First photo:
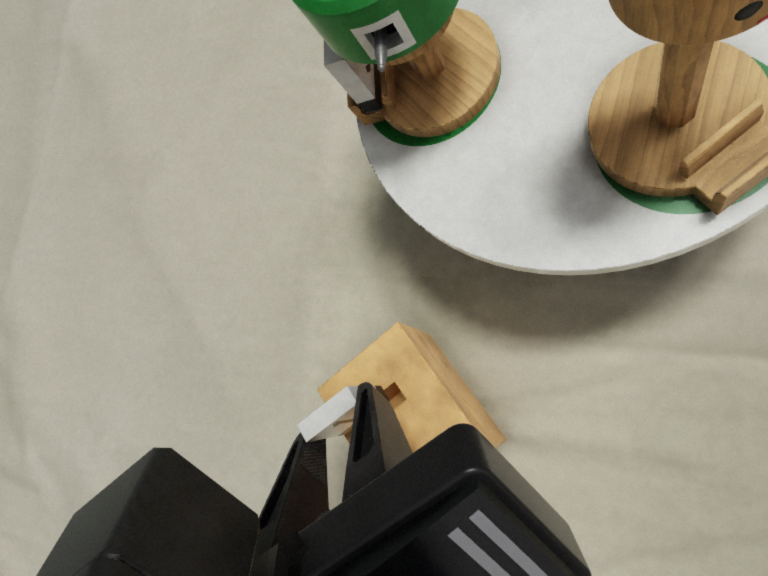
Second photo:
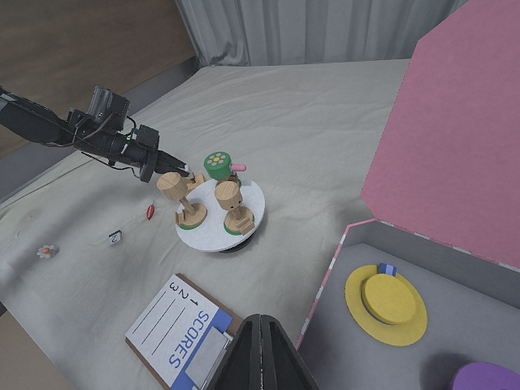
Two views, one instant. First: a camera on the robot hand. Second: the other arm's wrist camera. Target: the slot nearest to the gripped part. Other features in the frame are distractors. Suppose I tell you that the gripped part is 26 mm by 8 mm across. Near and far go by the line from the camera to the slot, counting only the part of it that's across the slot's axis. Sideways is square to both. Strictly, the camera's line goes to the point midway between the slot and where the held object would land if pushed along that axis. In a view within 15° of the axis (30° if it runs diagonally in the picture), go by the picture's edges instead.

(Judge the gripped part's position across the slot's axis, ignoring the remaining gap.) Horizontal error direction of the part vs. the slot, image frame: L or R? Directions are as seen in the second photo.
R
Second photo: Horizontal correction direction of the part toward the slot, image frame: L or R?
L
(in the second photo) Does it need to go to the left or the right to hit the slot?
left
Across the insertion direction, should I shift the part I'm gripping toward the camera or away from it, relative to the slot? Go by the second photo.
I should shift it toward the camera.
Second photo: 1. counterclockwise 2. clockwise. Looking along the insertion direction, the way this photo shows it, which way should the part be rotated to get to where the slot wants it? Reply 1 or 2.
1
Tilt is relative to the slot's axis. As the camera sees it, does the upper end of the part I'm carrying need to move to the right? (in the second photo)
Yes
